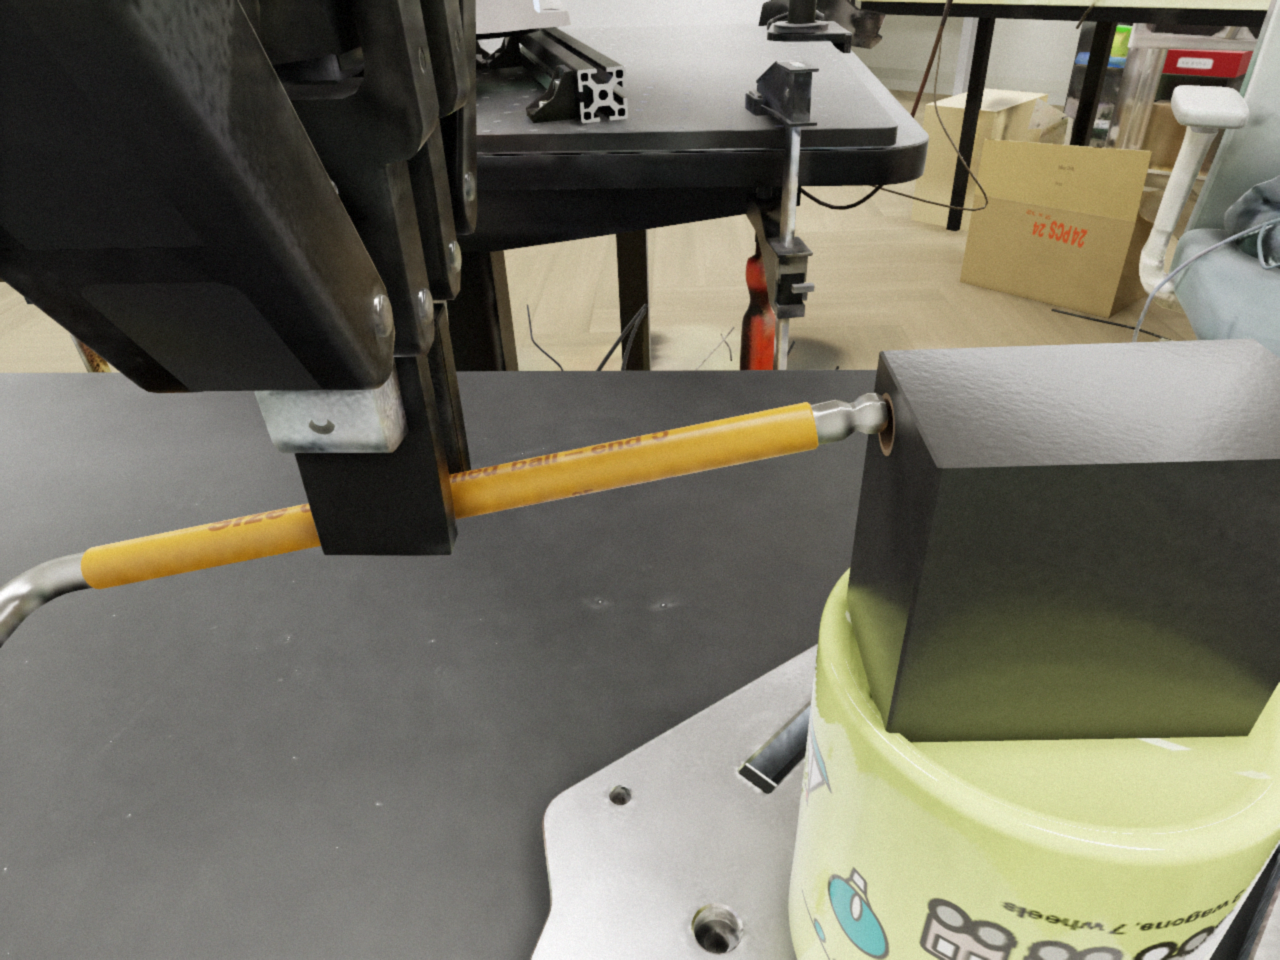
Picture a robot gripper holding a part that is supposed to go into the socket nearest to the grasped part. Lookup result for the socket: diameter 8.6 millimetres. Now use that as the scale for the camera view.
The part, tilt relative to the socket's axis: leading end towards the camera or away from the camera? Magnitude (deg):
Towards, 5 degrees
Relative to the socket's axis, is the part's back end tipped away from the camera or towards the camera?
Away
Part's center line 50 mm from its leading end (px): (582, 471)
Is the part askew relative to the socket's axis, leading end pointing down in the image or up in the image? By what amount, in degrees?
Up, 10 degrees
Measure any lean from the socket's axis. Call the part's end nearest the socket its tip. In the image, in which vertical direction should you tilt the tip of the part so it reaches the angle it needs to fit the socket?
Down
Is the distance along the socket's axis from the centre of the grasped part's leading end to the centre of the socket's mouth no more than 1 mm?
Yes
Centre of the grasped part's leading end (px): (885, 410)
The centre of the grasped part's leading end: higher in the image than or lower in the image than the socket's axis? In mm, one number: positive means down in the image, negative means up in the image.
-2.2
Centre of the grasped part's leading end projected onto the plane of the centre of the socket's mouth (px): (890, 410)
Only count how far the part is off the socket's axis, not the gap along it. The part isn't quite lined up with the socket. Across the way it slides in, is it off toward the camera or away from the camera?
toward
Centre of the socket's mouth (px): (886, 424)
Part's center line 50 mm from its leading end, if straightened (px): (573, 420)
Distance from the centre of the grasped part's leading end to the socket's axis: 3.8 mm
